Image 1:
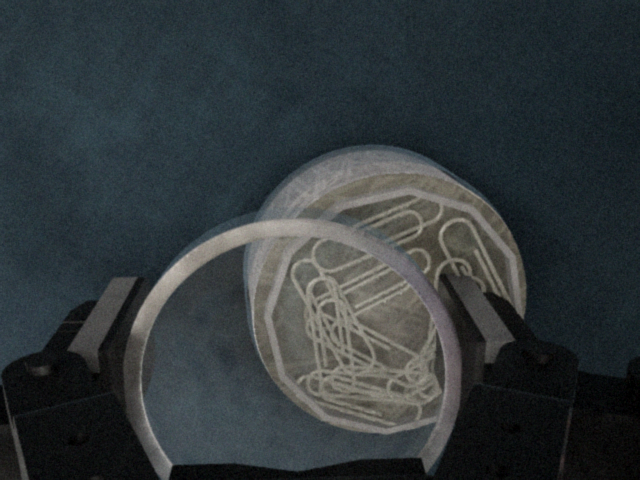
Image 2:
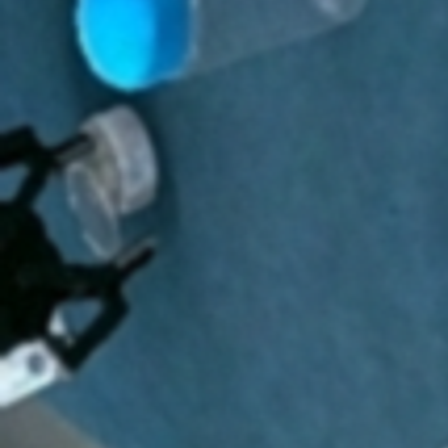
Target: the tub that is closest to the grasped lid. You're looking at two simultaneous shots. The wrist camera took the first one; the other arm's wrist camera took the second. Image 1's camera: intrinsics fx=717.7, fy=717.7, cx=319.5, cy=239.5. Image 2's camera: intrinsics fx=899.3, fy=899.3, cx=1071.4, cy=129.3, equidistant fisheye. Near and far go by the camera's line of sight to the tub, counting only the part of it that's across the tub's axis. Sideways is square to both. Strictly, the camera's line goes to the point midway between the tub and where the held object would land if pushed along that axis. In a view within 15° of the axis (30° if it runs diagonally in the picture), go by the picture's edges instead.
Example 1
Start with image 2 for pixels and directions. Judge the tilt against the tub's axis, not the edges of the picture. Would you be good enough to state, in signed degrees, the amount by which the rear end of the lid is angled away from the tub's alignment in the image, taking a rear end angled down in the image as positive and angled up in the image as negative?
+6°
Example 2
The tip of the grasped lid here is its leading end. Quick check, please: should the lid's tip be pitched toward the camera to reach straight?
No
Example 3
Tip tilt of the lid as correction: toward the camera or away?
As correction, the tip should be tilted 2° away from the camera.
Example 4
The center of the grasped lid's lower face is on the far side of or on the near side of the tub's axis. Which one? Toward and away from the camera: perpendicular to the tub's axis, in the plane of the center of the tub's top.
Near side
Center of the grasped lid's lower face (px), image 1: (294, 360)
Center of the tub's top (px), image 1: (397, 317)
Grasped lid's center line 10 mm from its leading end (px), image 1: (294, 381)
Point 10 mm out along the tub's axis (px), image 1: (409, 337)
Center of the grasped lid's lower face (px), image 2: (105, 203)
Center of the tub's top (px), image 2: (96, 170)
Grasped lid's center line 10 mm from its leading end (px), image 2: (94, 211)
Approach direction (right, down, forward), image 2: [0.01, -0.28, 0.96]
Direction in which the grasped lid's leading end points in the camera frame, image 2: [0.03, -0.38, 0.92]
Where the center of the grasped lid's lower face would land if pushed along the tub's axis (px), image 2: (113, 200)
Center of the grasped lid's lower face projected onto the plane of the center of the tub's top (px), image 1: (291, 346)
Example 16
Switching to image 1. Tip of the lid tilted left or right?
Right
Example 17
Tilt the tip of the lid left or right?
Left
